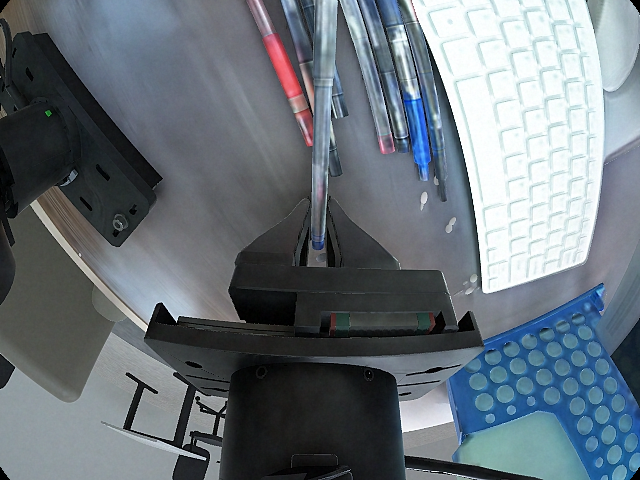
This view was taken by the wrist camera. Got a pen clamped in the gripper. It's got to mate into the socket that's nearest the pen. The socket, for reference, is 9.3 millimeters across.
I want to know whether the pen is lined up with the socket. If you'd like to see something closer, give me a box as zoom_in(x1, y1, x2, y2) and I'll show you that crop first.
zoom_in(260, 190, 360, 290)
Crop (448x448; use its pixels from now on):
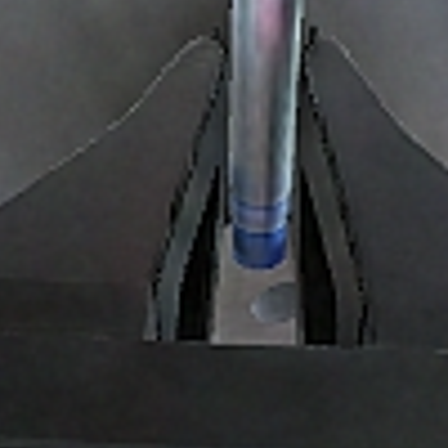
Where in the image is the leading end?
(258,255)
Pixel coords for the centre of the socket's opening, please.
(282,302)
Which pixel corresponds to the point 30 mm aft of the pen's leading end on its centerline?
(264,70)
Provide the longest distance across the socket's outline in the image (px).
63 px
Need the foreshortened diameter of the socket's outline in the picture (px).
39 px
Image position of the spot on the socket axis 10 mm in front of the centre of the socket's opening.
(263,250)
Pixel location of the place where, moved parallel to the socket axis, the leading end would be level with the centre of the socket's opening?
(281,314)
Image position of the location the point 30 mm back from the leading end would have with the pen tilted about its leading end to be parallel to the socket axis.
(190,76)
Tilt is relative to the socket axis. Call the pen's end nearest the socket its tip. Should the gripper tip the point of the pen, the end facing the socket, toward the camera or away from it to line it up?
Toward the camera
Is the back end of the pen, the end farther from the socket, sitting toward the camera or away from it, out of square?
Toward the camera
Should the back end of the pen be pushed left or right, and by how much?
Left, 18°
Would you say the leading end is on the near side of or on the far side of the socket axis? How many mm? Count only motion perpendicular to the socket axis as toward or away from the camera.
Near side, 2.5 mm
